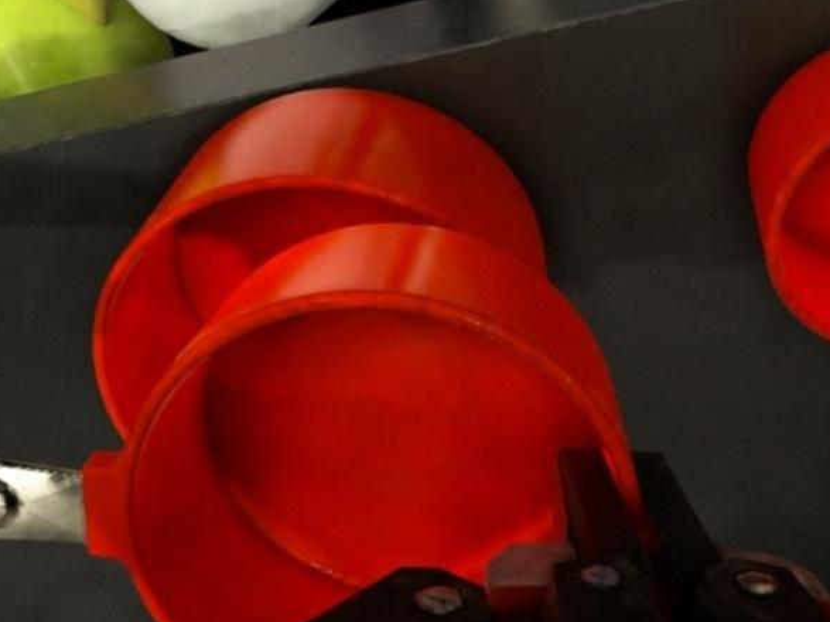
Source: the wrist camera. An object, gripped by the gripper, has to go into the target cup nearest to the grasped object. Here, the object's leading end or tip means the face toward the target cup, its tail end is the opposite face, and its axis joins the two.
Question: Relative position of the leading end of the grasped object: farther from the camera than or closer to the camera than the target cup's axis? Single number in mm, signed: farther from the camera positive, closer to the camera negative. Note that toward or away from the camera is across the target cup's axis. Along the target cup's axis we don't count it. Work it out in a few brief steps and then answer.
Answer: Leading end at x=402, y=421, target cup at x=321, y=386
Gap along the axis ≈ 23.1 mm
Pushed straight in, it lands at x=415, y=342
Its miss has a component of 63.1 px closer to the camera
Scale that way ≈ 4.29 px/mm
Offset = 63.1 / 4.29 = 14.7 mm
Answer: -14.7
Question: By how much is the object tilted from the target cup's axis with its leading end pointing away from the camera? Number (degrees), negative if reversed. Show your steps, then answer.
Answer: If it were straight, the object would be seen about 39° from end-on
It's seen about 29° from end-on
Its tail end leans 39 - 29 = 10° closer to the camera, so its leading end points farther from the camera
Answer: 10
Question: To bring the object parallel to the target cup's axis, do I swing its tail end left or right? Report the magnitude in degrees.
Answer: 3 deg right
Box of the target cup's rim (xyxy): [105, 191, 542, 546]
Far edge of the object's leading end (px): x=361, y=589
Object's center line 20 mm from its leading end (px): x=387, y=484
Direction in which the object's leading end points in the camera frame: [0.09, -0.38, 0.92]
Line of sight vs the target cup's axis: 39 deg
